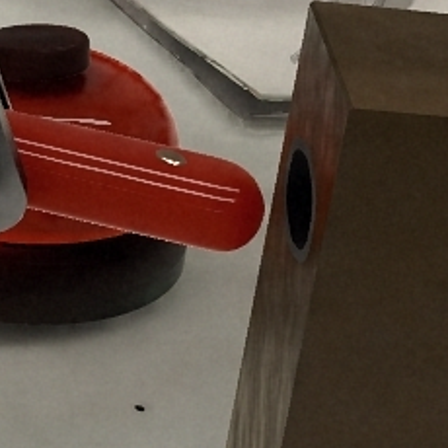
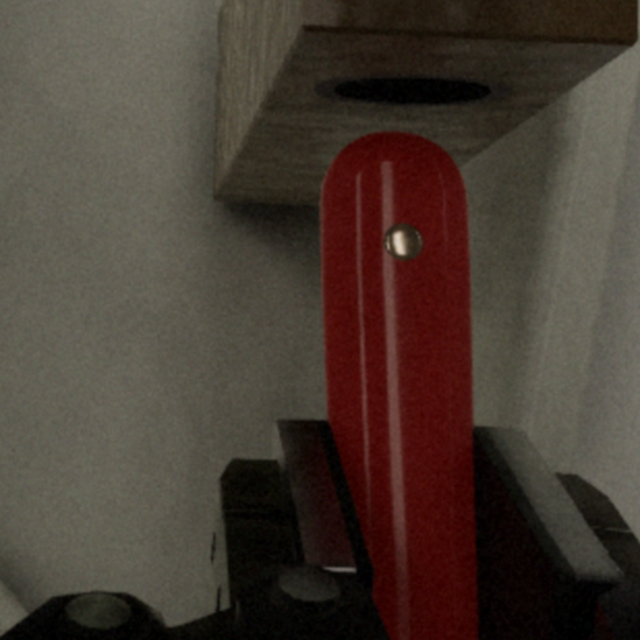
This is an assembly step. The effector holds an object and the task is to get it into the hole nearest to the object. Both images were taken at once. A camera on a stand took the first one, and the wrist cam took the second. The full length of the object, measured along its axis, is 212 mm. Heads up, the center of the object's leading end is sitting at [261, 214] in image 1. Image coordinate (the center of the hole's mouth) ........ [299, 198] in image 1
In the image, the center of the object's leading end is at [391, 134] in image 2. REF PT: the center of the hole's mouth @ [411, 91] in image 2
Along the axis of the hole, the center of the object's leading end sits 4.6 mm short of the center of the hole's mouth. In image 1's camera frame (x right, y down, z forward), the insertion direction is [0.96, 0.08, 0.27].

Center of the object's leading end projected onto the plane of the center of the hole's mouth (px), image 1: [292, 216]
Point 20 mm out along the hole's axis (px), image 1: [162, 187]
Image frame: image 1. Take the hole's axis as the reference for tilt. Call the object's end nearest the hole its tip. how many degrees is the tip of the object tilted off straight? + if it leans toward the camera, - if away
-5°
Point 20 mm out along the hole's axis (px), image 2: [410, 253]
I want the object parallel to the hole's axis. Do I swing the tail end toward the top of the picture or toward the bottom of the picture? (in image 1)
Down
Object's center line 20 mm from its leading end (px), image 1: [130, 184]
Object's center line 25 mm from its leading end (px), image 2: [397, 330]
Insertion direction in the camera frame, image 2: [0.05, -0.99, 0.15]
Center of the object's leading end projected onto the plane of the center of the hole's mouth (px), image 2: [391, 98]
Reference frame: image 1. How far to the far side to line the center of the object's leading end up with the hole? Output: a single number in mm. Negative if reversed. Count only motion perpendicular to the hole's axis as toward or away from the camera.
-3.3
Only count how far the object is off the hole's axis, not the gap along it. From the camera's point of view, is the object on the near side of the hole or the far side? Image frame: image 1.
The far side.
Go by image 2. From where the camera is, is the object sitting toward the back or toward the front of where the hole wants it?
back
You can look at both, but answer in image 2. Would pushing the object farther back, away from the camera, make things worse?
Yes
